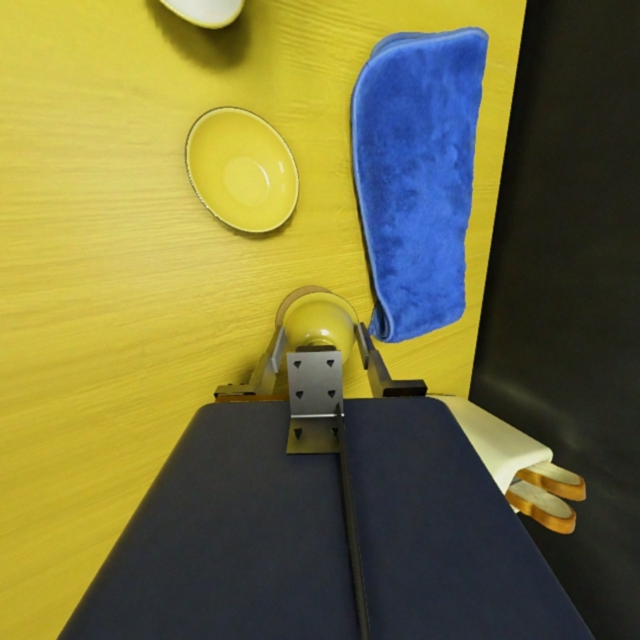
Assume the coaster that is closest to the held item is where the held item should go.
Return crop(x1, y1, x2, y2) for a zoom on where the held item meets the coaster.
crop(270, 250, 420, 400)
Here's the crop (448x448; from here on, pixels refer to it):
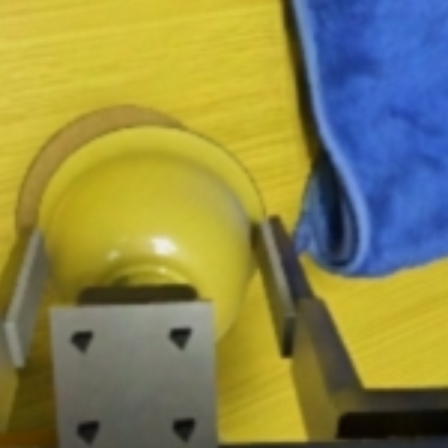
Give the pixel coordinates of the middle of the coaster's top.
[126, 216]
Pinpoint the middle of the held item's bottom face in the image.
[150, 235]
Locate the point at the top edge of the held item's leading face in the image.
[150, 123]
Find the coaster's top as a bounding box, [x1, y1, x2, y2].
[17, 105, 219, 317]
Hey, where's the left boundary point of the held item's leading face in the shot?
[36, 227]
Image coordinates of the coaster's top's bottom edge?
[127, 316]
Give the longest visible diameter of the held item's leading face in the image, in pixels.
230 px
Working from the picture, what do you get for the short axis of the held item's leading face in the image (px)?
206 px
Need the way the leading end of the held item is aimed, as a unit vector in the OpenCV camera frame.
[0.02, -0.40, 0.92]
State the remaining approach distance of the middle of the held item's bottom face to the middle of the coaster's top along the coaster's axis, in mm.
Hard to tell from this far: roughly 11 to 37 mm. A closer look would help.
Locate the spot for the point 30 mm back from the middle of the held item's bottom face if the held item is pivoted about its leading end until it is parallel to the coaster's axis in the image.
[186, 259]
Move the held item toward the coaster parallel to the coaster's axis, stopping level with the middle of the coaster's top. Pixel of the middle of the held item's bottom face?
[124, 217]
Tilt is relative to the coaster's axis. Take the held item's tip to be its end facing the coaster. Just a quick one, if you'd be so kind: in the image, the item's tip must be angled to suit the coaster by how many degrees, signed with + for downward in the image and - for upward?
+8°
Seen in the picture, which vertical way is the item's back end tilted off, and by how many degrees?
Down, 8°
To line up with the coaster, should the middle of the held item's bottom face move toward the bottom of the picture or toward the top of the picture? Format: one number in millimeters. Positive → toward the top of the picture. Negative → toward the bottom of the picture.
0.4
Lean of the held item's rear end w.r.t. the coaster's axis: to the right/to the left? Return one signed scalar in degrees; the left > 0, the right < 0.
25
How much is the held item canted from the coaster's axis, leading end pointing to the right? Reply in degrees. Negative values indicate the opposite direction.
25
